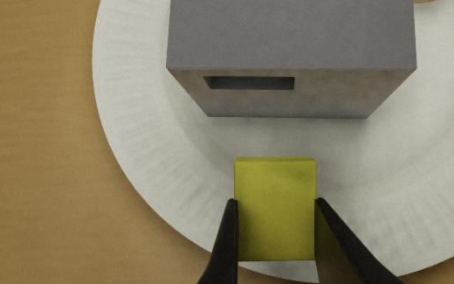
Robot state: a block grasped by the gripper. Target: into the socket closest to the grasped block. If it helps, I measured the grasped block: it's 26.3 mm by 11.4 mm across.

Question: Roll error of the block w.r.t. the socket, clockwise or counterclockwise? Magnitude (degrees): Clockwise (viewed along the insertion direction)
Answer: Clockwise, 7 deg
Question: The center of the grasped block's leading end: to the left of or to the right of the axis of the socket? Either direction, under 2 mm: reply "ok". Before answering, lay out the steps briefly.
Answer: Leading end at (274, 158), socket at (250, 83)
Gap along the axis ≈ 27.4 mm
Pushed straight in, it lands at (275, 78)
Its miss has a component of 25.2 px right
Scale that way ≈ 2.86 px/mm
Offset = 25.2 / 2.86 = 8.8 mm
Answer: Right
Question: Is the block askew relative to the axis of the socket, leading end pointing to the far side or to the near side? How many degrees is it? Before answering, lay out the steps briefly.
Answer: If it were straight, the block would be seen about 84° from end-on
It's seen about 98° from end-on
Its tail end leans 98 - 84 = 14° to the far side, so its leading end points to the near side
Answer: Near side, 14 deg
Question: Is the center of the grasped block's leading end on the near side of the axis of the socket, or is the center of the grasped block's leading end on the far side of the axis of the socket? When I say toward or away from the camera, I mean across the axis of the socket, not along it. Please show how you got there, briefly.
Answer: Leading end at (274, 158), socket at (250, 83)
Gap along the axis ≈ 27.4 mm
Pushed straight in, it lands at (275, 78)
Its miss has a component of 5.6 px to the near side
Scale that way ≈ 0.82 px/mm
Offset = 5.6 / 0.82 = 6.8 mm
Answer: Near side
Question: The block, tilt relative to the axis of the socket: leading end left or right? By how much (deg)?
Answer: Left, 1 deg
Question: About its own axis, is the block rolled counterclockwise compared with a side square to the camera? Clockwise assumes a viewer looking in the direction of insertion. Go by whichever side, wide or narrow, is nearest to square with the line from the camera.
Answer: No
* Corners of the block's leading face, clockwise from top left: (233, 156), (310, 155), (317, 160), (234, 161)
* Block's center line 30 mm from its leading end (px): (274, 249)
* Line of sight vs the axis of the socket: 74 deg
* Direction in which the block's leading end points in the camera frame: [0.00, -1.00, -0.03]
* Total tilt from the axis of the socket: 14 deg
